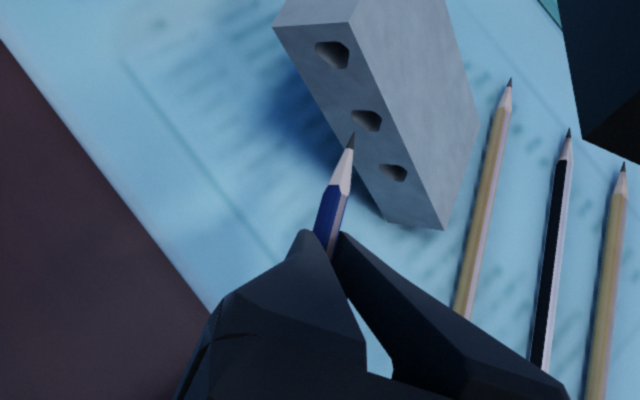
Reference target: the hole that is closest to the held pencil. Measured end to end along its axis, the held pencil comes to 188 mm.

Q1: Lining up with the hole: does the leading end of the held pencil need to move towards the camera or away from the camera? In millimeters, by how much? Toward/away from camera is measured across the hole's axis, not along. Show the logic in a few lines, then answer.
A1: Leading end at (354, 132), hole at (367, 120)
Gap along the axis ≈ 4.3 mm
Pushed straight in, it lands at (359, 120)
Its miss has a component of 3.6 px away from the camera
Scale that way ≈ 2.0 px/mm
Offset = 3.6 / 2.0 = 1.8 mm
Final answer: 1.8 mm towards

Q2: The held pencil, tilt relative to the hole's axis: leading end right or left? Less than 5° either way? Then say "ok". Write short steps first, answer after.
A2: Leading end at (354, 132)
30 mm back along its center line: (328, 229)
If it were straight, that would be at (313, 222)
The difference has a component of 16.2 px right
At about 3.88 px/mm, that's 16.2 / 3.88 = 4.2 mm
Its back end leans asin(4.2 / 30) = 8° that way, so its leading end points left
Final answer: Left

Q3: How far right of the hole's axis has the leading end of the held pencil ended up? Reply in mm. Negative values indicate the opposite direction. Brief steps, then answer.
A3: Leading end at (354, 132), hole at (367, 120)
Gap along the axis ≈ 4.3 mm
Pushed straight in, it lands at (359, 120)
Its miss has a component of 6.8 px left
Scale that way ≈ 3.55 px/mm
Offset = 6.8 / 3.55 = 1.9 mm
Final answer: -1.9
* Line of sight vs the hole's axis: 56°
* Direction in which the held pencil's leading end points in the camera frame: [0.25, -0.88, 0.40]
